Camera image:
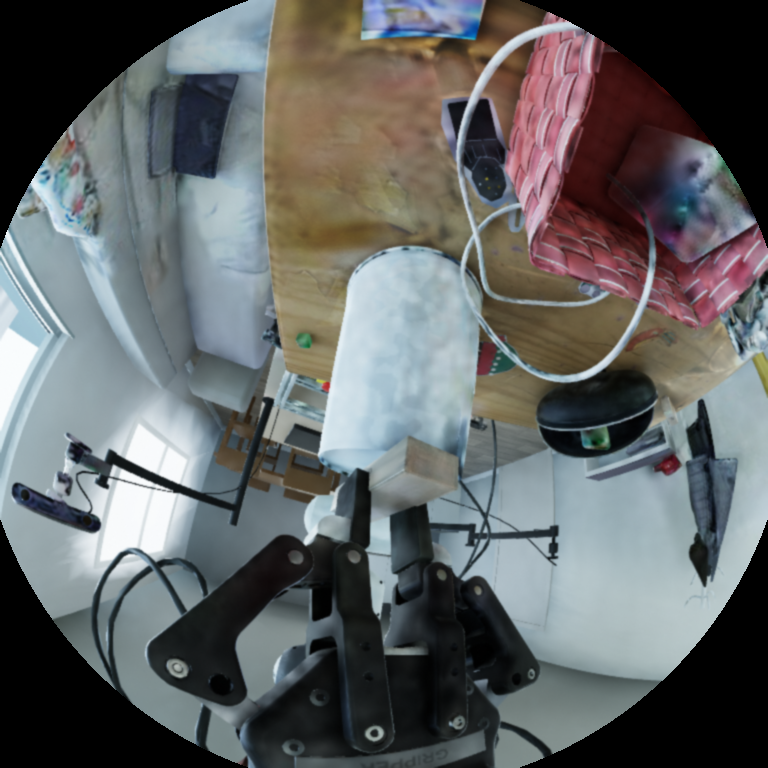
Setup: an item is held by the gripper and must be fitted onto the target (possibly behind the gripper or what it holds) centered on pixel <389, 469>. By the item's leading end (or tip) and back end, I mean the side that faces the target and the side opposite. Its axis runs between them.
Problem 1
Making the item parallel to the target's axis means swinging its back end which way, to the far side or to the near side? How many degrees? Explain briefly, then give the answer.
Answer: If it were straight, the item would be seen about 78° from end-on
It's seen about 65° from end-on
Its back end leans 78 - 65 = 13° to the near side, so its leading end points to the far side
=> Far side, 13 degrees
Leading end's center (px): [386, 476]
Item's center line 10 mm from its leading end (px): [383, 495]
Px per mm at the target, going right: 1.8
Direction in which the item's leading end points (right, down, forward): [0.16, -0.71, 0.68]
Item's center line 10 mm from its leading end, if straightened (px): [383, 496]
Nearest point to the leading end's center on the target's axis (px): [387, 485]
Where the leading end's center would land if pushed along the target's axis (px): [389, 457]
